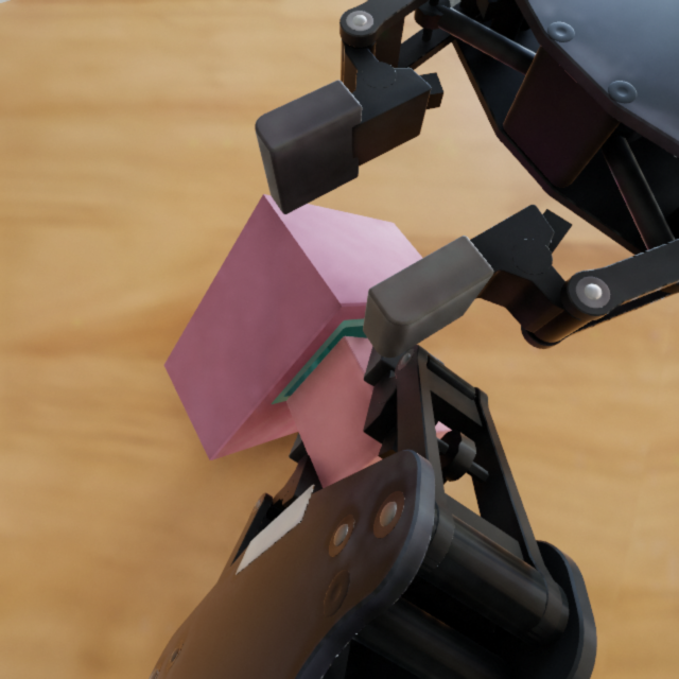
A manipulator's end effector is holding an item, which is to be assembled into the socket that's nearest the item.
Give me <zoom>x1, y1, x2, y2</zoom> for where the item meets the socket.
<zoom>240, 260, 490, 510</zoom>
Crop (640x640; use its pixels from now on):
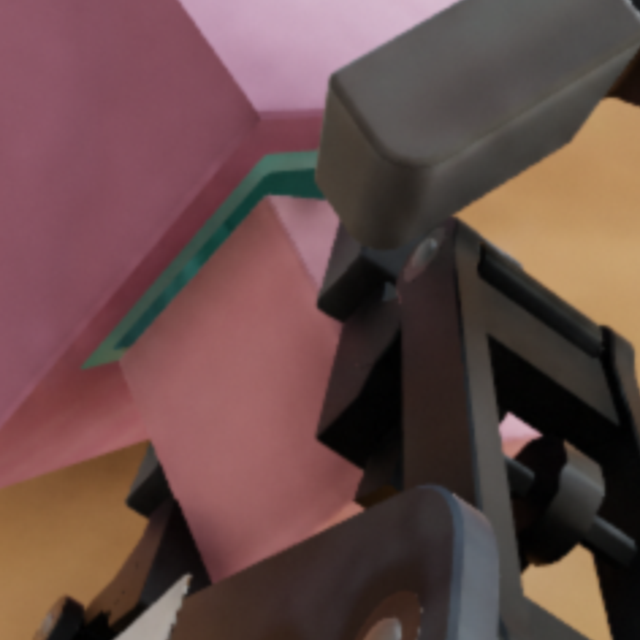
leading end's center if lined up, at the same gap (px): [296, 281]
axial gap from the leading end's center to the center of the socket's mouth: 5 mm
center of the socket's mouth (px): [276, 251]
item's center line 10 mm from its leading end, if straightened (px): [331, 354]
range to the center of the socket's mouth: 13.5 cm
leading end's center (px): [284, 283]
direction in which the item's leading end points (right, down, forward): [-0.41, -0.77, 0.49]
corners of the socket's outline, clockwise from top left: [267, 172], [433, 157], [282, 309], [110, 351]
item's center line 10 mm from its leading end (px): [321, 355]

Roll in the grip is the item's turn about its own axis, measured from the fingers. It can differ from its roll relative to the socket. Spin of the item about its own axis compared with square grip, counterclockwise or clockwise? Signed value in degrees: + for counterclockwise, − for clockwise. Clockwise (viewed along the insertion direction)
-1

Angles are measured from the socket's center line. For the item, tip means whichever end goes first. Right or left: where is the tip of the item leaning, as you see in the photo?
right

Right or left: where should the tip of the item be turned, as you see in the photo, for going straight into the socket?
left
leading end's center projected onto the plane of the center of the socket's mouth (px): [263, 252]

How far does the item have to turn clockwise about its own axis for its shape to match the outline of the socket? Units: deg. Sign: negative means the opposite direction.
0
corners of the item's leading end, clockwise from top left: [264, 191], [446, 208], [298, 353], [115, 360]

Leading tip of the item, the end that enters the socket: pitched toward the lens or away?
Away

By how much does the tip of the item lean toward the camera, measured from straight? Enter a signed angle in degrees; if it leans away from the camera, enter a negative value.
-9°
